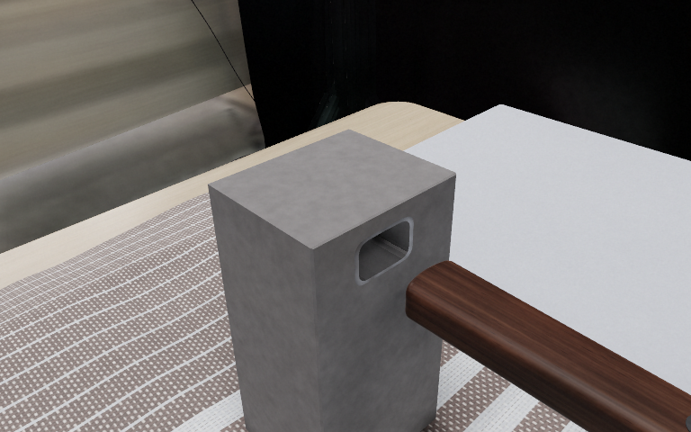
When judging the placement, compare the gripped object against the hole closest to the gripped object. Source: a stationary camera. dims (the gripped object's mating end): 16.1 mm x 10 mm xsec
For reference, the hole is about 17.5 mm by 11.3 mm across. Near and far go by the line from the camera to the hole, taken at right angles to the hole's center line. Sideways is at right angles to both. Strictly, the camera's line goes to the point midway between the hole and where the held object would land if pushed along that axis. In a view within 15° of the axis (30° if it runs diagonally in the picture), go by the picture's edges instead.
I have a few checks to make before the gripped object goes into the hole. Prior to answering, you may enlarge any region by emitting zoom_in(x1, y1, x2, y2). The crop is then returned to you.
zoom_in(330, 72, 690, 432)
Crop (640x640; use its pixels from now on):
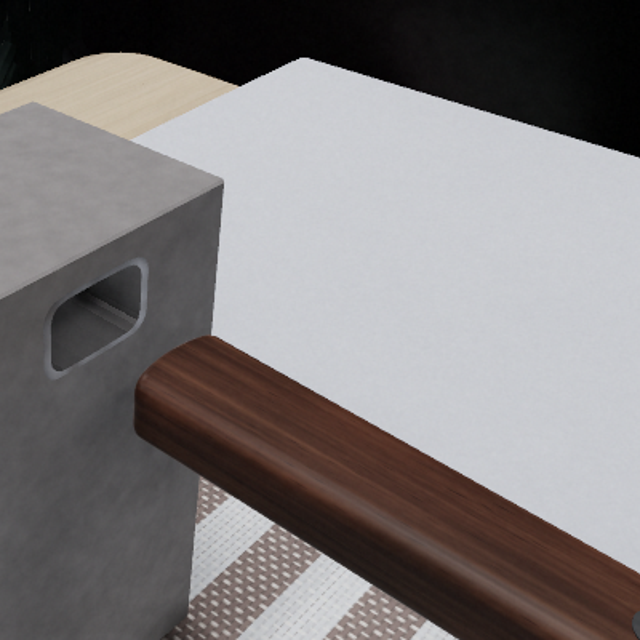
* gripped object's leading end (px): (164, 377)
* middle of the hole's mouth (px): (97, 317)
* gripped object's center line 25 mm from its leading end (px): (326, 474)
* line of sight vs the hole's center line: 56°
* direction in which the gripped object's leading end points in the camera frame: [-0.67, -0.38, 0.63]
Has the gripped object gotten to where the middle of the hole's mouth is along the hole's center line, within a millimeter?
no
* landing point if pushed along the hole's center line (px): (99, 340)
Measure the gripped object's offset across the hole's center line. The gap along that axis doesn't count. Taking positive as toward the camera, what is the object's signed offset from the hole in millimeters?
-3.2 mm
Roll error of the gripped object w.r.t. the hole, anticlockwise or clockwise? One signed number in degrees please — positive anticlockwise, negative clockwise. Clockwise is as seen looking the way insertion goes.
1
